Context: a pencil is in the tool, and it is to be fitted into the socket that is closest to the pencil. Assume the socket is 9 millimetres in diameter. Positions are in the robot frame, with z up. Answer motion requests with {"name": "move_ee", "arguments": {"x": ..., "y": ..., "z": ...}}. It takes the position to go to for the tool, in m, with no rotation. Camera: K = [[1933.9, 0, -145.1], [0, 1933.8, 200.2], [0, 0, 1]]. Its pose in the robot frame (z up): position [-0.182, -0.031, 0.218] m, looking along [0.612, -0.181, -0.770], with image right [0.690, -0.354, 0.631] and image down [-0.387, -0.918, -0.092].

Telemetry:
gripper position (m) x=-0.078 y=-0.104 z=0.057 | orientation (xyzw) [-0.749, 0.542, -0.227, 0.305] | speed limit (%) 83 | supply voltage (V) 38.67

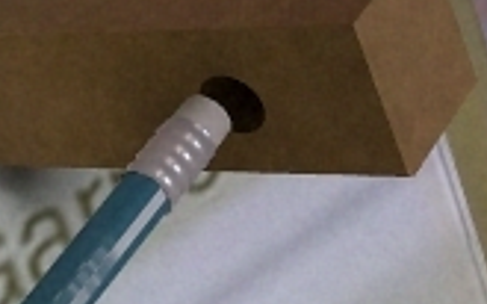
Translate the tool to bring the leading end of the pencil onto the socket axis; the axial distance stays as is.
{"name": "move_ee", "arguments": {"x": -0.077, "y": -0.106, "z": 0.057}}
